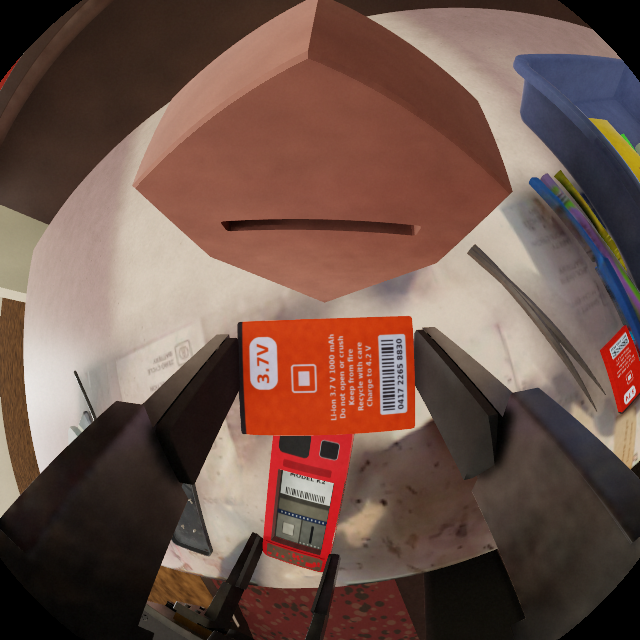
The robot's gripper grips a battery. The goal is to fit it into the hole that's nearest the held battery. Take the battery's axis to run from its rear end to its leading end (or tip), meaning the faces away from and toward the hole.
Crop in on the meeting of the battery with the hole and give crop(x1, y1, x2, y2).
crop(100, 190, 490, 580)
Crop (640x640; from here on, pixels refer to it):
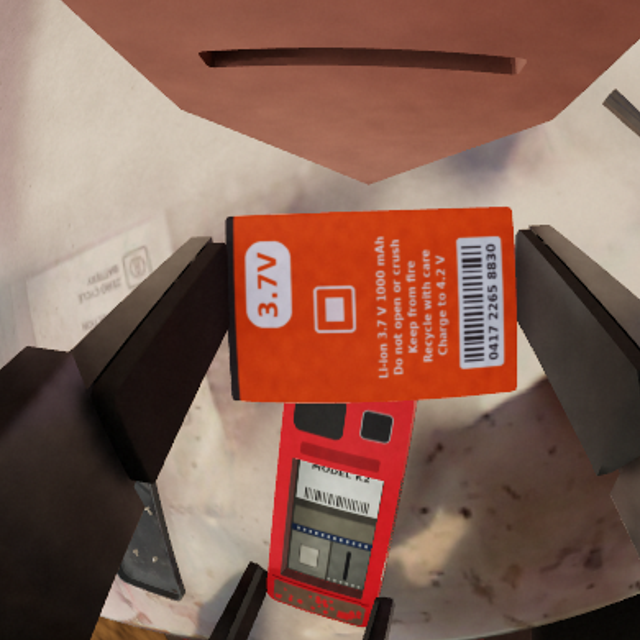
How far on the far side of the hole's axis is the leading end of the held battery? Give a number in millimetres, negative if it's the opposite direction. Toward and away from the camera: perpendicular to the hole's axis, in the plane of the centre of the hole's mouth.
15.6
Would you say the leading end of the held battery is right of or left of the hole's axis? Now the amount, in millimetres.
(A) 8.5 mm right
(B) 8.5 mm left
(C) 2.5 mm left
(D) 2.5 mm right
D
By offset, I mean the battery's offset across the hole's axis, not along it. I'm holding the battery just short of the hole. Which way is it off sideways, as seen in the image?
Right.
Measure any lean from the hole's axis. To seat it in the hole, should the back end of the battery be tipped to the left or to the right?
left
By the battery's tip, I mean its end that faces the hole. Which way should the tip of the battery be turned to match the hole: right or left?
Right
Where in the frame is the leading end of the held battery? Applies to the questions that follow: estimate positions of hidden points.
(369, 212)
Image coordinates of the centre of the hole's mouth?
(360, 57)
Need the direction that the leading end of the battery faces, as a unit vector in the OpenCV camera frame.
[-0.03, -0.99, 0.12]
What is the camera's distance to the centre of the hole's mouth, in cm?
7.3 cm
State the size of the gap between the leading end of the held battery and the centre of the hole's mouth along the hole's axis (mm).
22.4 mm
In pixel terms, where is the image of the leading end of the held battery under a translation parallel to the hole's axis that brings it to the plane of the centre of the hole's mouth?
(373, 95)
